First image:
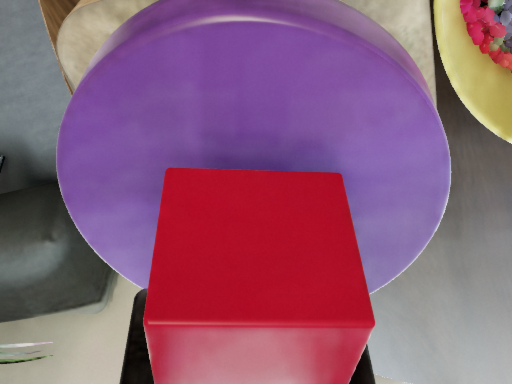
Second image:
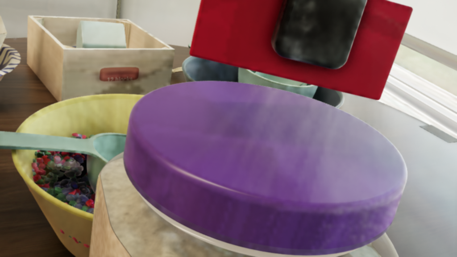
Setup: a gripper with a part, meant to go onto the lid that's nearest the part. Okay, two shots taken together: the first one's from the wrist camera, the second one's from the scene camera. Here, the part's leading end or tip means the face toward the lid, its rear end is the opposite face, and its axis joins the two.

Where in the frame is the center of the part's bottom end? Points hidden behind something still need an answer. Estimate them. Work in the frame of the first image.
(245, 274)
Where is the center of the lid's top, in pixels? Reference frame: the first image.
(252, 208)
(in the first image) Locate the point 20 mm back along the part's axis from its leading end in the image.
(247, 368)
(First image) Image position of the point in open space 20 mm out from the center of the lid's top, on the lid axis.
(248, 273)
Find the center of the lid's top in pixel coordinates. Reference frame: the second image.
(270, 128)
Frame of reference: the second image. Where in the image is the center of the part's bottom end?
(280, 68)
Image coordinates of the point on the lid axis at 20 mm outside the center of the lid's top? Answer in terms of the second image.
(283, 73)
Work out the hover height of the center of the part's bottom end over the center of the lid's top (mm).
21.7 mm
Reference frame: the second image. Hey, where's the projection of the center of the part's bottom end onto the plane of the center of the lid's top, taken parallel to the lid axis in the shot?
(265, 128)
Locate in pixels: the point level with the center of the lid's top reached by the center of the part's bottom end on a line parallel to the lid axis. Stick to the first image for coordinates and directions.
(250, 203)
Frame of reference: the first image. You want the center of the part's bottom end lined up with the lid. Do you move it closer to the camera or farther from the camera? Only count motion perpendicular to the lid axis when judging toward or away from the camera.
farther
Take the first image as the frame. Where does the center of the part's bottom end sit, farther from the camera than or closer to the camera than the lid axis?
closer
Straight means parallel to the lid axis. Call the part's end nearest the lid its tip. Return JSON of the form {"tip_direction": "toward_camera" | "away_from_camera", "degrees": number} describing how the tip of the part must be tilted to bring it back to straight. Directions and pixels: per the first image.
{"tip_direction": "away_from_camera", "degrees": 4}
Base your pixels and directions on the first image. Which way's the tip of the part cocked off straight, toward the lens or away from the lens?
Toward
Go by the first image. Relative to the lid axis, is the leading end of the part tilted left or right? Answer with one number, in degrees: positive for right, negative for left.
-4
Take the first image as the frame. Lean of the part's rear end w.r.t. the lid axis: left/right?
right
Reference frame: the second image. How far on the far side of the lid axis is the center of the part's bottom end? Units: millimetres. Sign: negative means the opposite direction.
-0.8
